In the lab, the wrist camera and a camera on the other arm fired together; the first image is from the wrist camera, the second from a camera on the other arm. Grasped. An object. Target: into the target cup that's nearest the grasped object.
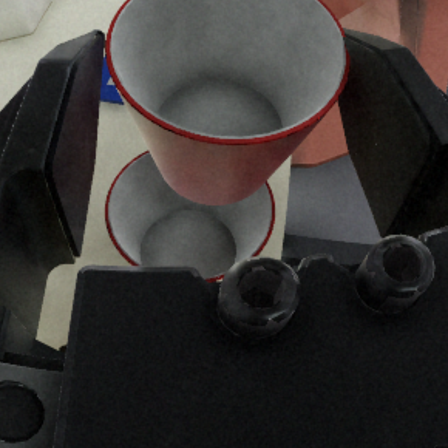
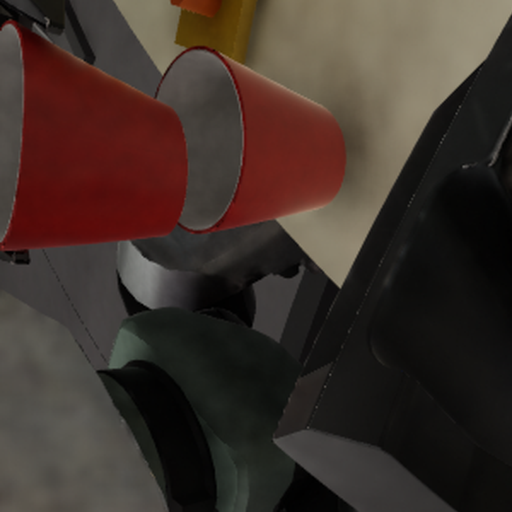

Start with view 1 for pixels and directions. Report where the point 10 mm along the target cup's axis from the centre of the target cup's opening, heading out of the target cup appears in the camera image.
(191, 189)
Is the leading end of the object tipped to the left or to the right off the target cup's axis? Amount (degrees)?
left, 0.9°
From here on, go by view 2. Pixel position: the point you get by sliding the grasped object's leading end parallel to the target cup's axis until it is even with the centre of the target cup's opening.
(204, 175)
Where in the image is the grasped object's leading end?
(160, 169)
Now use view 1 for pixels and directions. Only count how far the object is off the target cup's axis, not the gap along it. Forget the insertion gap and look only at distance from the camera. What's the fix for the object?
Move it toward the camera.
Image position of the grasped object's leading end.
(215, 153)
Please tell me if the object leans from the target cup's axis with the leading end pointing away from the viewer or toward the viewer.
away
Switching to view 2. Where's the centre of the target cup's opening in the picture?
(192, 138)
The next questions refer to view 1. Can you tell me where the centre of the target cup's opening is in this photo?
(190, 205)
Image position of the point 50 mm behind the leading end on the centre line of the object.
(229, 37)
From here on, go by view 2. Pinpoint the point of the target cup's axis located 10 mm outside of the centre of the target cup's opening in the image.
(165, 134)
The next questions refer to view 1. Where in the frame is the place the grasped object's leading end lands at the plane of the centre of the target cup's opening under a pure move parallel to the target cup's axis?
(212, 180)
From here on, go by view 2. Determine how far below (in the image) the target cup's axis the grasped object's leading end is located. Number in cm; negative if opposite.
1.0
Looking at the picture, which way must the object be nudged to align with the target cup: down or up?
Up
